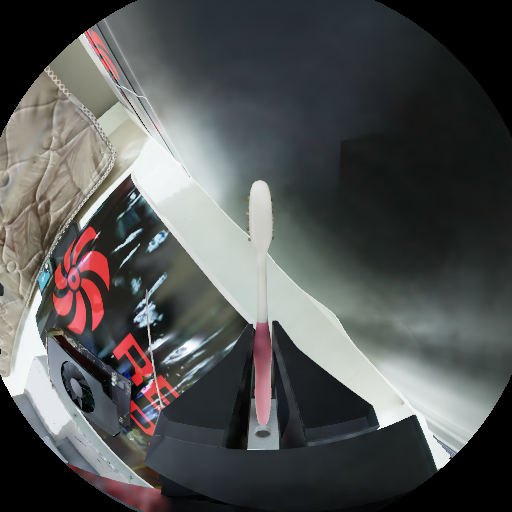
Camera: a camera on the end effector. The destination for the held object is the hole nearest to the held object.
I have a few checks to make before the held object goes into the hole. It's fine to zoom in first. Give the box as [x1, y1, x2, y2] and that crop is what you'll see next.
[220, 360, 320, 460]
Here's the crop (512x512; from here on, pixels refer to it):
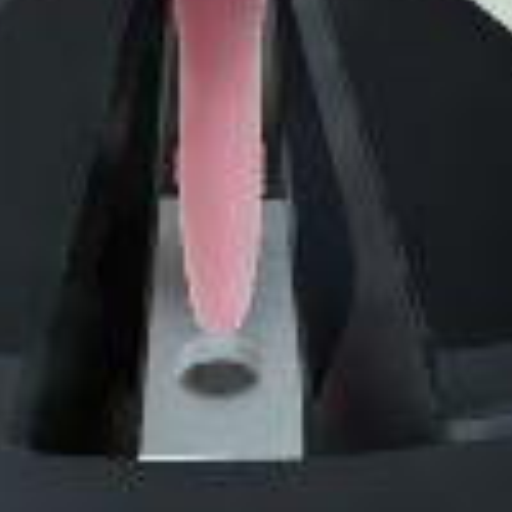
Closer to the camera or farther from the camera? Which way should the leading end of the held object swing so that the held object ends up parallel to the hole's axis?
farther
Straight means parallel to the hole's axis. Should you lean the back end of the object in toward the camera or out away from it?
toward
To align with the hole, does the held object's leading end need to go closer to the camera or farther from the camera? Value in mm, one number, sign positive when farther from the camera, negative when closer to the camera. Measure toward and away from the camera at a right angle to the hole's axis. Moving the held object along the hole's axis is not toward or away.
-7.0
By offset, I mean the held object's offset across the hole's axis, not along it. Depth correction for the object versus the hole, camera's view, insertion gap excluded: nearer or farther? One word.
nearer
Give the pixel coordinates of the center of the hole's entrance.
[218, 365]
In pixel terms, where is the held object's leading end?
[220, 329]
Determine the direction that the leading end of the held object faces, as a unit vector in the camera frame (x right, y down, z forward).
[0.02, 0.98, 0.18]
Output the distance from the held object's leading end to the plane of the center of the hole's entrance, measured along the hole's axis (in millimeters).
1.4
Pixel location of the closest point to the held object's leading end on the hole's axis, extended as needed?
[218, 362]
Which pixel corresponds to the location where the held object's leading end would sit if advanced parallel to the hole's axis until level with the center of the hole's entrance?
[220, 332]
